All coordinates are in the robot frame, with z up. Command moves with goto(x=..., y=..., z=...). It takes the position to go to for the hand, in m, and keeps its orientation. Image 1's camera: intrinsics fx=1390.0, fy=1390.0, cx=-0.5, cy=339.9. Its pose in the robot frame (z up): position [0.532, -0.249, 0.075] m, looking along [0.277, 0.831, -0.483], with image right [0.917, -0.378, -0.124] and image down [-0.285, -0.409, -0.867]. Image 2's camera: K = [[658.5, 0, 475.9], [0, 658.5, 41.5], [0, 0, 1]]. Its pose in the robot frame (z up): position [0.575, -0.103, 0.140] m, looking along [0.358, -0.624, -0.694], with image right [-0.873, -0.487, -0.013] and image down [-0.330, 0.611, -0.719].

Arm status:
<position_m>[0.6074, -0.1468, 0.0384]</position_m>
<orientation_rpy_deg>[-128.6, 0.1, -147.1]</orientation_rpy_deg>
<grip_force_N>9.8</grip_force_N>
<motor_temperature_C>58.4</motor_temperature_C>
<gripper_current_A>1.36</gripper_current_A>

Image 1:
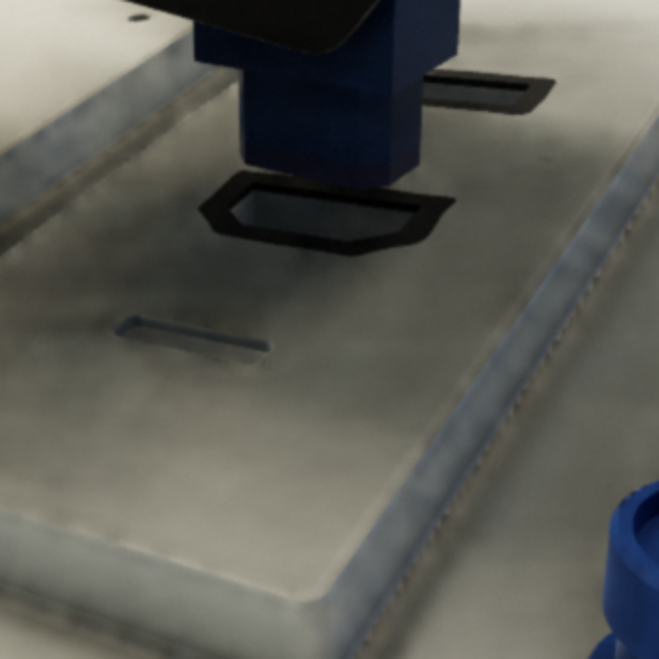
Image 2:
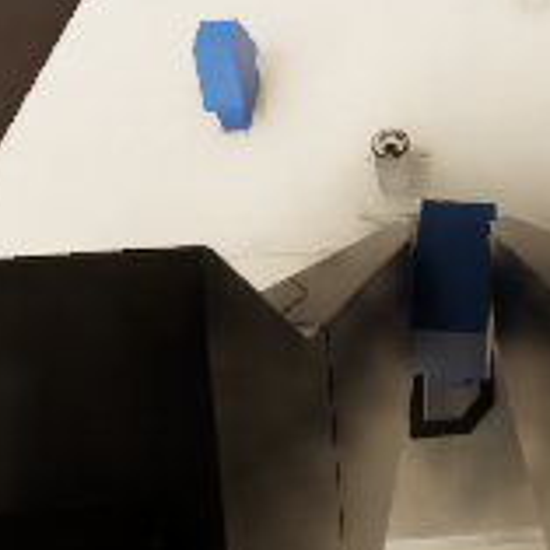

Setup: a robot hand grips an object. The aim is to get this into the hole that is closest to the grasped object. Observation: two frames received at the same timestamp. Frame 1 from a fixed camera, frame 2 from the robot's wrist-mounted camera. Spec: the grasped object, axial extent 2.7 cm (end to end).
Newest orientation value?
[-128.6, 0.1, -147.1]
